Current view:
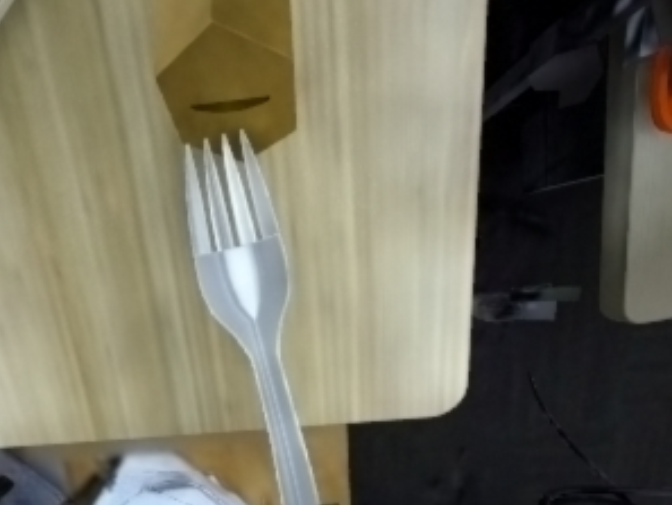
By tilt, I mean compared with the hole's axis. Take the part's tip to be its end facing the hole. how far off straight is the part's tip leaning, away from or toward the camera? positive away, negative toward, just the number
-6°
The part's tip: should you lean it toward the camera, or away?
away
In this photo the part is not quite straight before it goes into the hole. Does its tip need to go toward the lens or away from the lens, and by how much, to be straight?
Away from the lens, 6°
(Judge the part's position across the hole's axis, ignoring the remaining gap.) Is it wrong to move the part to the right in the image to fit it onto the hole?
No
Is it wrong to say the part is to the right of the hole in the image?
Yes
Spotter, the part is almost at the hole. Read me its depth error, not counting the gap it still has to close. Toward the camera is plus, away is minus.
-6.2 mm
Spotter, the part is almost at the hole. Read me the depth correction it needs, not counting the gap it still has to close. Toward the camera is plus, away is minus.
+6.2 mm
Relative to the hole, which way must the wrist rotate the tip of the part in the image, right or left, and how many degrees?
Right, 12 degrees
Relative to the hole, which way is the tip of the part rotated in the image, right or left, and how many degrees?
Left, 12 degrees
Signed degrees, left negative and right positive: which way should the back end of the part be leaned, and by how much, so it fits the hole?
-12°
